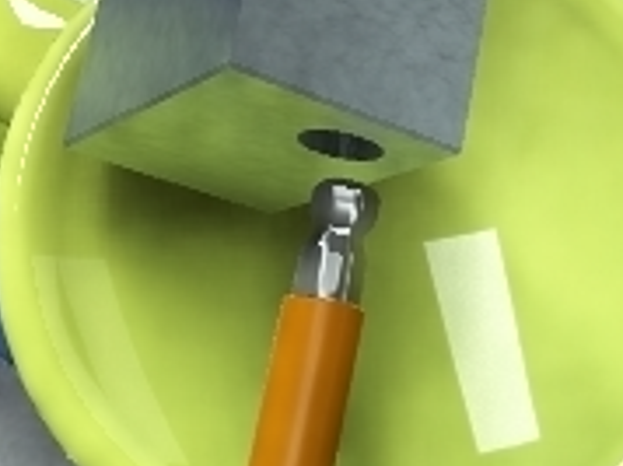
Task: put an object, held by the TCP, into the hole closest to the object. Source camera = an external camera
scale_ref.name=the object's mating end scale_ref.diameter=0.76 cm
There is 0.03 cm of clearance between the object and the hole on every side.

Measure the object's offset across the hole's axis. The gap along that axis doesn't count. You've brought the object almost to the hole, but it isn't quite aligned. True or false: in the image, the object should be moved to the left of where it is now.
True
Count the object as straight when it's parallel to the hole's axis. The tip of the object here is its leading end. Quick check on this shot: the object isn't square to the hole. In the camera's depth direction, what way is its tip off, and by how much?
Toward the camera, 4°
